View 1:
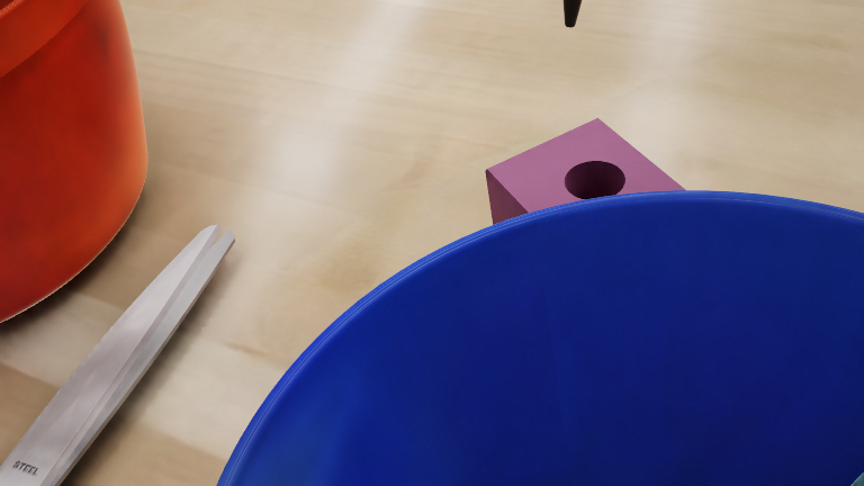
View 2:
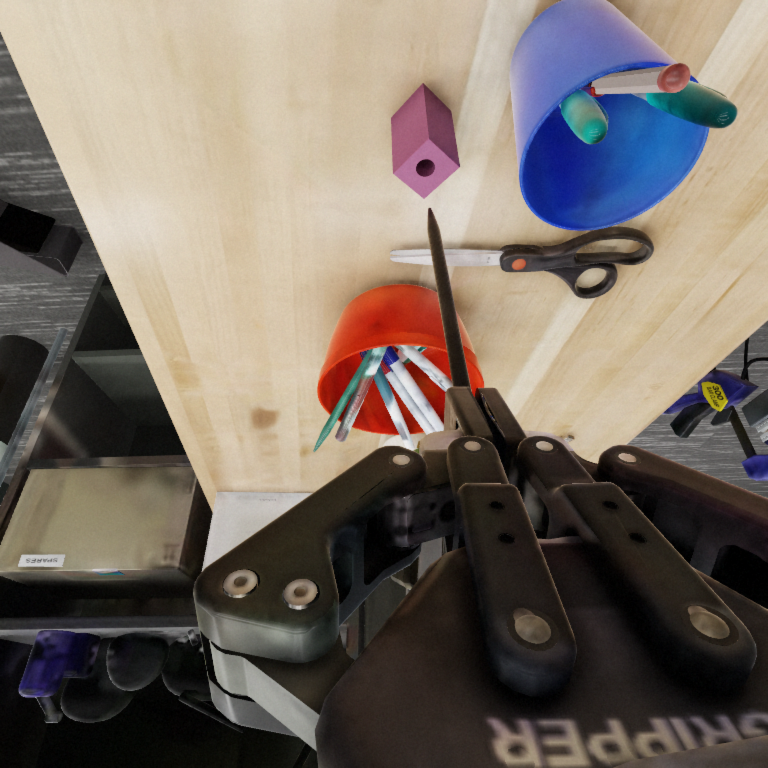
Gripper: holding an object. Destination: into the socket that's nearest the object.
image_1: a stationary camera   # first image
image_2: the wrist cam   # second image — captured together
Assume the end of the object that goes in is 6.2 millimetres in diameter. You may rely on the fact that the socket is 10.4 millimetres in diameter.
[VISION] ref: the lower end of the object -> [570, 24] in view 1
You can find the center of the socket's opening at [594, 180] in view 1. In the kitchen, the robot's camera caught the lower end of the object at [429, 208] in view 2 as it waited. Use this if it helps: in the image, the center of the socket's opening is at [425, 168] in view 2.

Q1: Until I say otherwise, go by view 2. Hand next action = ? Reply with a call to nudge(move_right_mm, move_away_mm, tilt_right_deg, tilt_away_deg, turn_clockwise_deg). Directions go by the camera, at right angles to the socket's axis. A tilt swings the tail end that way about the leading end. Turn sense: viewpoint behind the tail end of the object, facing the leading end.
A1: nudge(-0.2, -3.0, -2, 7, 0)
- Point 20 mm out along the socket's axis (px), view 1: [591, 84]
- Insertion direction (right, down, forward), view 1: [0.15, 0.70, 0.70]
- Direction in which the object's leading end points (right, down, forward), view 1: [0.04, 0.66, 0.75]
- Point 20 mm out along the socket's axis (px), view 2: [427, 190]
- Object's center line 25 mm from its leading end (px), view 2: [434, 235]
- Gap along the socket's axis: 31.0 mm
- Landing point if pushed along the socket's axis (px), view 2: [426, 172]
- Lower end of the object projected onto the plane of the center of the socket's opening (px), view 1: [577, 180]
